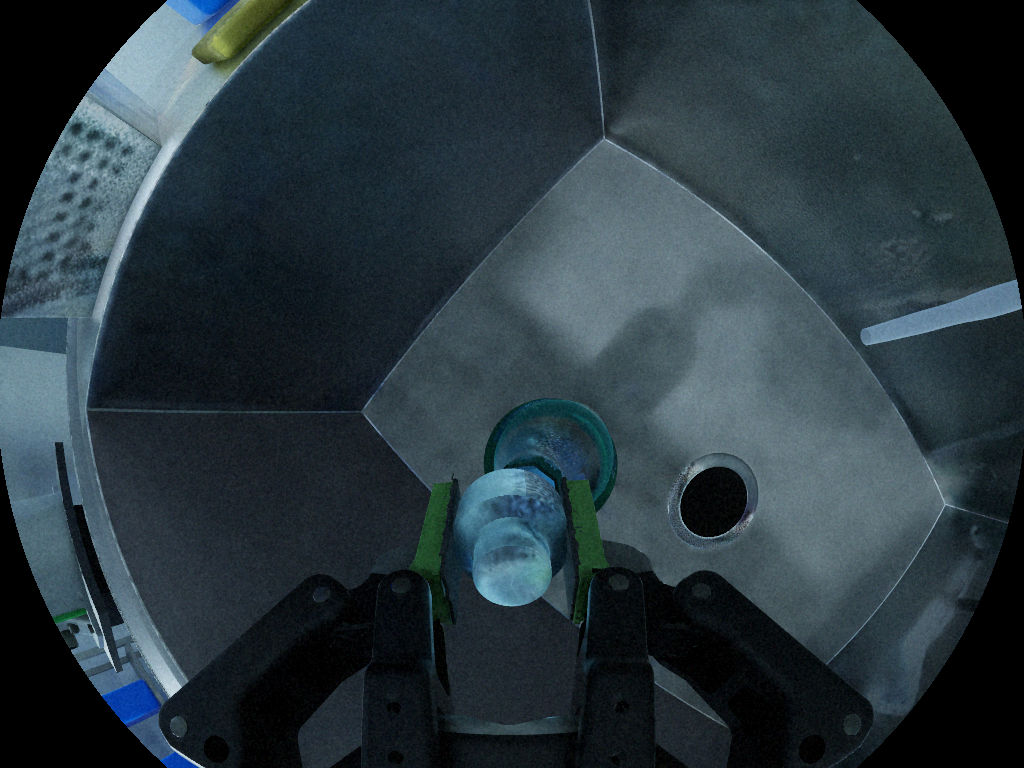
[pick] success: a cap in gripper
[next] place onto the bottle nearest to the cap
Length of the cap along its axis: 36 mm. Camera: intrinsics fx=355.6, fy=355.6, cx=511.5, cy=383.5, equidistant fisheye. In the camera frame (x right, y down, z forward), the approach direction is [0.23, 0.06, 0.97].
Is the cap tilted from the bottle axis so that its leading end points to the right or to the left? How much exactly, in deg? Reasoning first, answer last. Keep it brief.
Leading end at (510, 516)
30 mm back along its center line: (512, 566)
If it were straight, that would be at (482, 551)
The difference has a component of 28.0 px to the right
At about 3.89 px/mm, that's 28.0 / 3.89 = 7.2 mm
Its tail end leans asin(7.2 / 30) = 14° that way, so its leading end points to the left
=> 14 deg left
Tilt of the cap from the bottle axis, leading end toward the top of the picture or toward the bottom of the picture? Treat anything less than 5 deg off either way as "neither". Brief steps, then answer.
Leading end at (510, 516)
30 mm back along its center line: (512, 566)
If it were straight, that would be at (482, 551)
The difference has a component of 14.3 px toward the bottom of the picture
At about 3.5 px/mm, that's 14.3 / 3.5 = 4.1 mm
Its tail end leans asin(4.1 / 30) = 8° that way, so its leading end points toward the top of the picture
=> up
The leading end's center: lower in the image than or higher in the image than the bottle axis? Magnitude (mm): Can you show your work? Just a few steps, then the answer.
Leading end at (510, 516), bottle at (525, 496)
Gap along the axis ≈ 24.5 mm
Pushed straight on, it lands at (525, 498)
Its miss has a component of 1.2 px toward the bottom of the picture
Scale that way ≈ 2.42 px/mm
Offset = 1.2 / 2.42 = 0.5 mm
=> 0.5 mm lower
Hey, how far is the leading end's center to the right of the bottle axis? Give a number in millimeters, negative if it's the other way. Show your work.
Leading end at (510, 516), bottle at (525, 496)
Gap along the axis ≈ 24.5 mm
Pushed straight on, it lands at (525, 498)
Its miss has a component of 0.4 px to the right
Scale that way ≈ 2.5 px/mm
Offset = 0.4 / 2.5 = 0.2 mm
=> 0.2
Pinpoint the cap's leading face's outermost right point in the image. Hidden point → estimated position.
(563, 513)
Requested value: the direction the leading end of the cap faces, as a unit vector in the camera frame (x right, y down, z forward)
[-0.01, -0.08, 1.00]
